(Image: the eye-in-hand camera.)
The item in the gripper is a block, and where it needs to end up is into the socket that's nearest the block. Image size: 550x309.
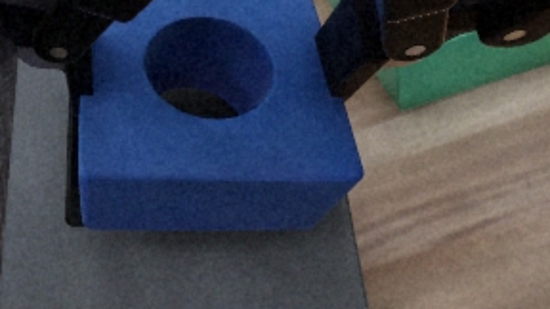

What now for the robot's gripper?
Swing the block's back end 3 deg to the left and 9 deg nearer to the camera, pivoting on its leading end. Move the block 8.6 mm to the left and 5.2 mm further from the camera. Then slide it straight in.
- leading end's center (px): (189, 131)
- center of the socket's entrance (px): (166, 127)
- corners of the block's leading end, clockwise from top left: (86, 51), (275, 51), (316, 231), (81, 231)
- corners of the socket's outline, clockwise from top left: (70, 46), (257, 38), (281, 223), (64, 227)
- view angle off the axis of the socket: 24 deg
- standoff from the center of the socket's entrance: 10.1 mm
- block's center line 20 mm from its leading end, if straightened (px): (194, 107)
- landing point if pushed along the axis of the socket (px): (187, 142)
